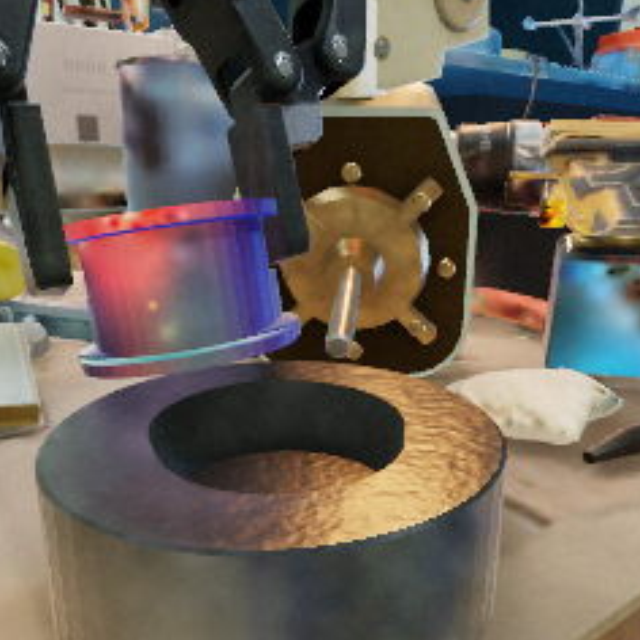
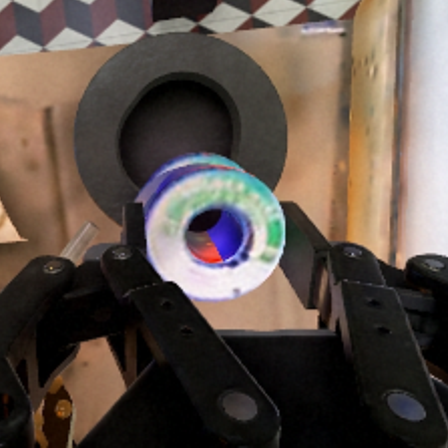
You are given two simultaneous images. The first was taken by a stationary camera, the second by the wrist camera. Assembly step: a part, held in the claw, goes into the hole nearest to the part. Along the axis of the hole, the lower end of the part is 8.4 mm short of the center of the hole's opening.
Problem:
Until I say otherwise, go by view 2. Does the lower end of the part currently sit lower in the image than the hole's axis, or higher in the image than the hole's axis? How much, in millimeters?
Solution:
35.0 mm lower
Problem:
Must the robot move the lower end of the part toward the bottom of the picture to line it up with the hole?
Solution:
no
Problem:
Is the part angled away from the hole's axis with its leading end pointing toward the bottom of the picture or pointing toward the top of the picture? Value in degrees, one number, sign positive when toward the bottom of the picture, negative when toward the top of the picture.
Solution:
-10.9
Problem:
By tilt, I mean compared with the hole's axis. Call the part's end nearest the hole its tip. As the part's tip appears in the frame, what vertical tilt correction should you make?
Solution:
Tip tilted down
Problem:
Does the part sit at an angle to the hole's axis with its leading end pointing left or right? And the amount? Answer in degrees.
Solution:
4.8° left
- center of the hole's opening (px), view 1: (281, 425)
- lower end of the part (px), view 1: (195, 352)
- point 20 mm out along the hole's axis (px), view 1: (280, 336)
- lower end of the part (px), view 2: (193, 219)
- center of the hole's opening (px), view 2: (178, 138)
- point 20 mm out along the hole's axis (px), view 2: (181, 136)
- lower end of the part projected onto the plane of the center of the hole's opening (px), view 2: (192, 216)
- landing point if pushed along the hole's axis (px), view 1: (197, 383)
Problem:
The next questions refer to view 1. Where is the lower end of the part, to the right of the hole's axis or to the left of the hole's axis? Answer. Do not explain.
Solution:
left
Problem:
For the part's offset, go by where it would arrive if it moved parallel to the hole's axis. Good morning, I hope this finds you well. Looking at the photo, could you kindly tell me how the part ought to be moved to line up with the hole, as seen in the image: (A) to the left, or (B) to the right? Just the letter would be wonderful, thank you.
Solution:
B
